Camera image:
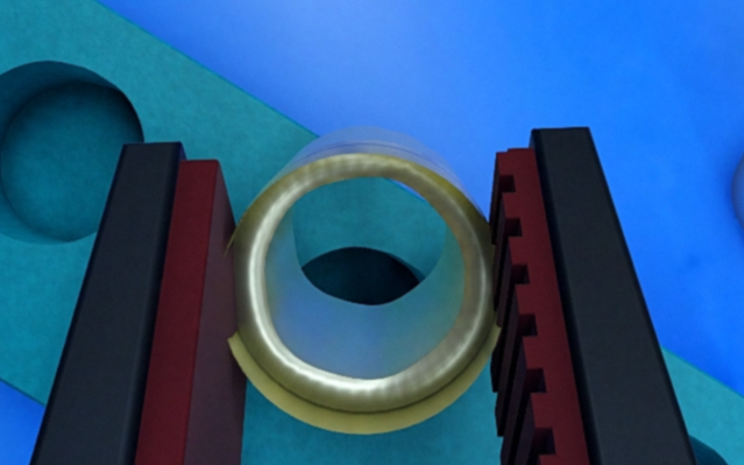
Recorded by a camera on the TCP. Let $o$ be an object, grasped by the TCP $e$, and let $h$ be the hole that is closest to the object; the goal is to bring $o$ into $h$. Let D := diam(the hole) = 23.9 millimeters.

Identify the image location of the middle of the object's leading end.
(368, 227)
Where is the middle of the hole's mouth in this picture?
(358, 338)
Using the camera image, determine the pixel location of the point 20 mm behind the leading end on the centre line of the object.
(365, 267)
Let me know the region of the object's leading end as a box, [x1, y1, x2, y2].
[265, 125, 471, 328]
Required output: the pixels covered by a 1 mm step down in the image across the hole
7.8
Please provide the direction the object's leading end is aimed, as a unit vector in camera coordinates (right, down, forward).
[-0.01, -0.09, 1.00]
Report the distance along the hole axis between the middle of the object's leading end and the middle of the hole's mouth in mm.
Can't tell exactly when looking along the axis: roughly 8 to 21 mm. A look from the side would settle it.
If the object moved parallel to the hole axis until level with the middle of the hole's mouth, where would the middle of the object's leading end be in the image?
(359, 227)
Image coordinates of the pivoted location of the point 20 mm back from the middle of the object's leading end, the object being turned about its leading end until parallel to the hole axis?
(383, 227)
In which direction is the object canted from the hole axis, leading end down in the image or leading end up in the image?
Up
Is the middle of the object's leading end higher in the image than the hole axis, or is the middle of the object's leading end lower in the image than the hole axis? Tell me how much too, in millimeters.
14.4 mm higher
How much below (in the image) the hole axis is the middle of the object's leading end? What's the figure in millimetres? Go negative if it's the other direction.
-14.4
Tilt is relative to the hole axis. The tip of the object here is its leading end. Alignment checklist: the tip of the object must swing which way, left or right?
left
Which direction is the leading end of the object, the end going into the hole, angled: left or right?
right
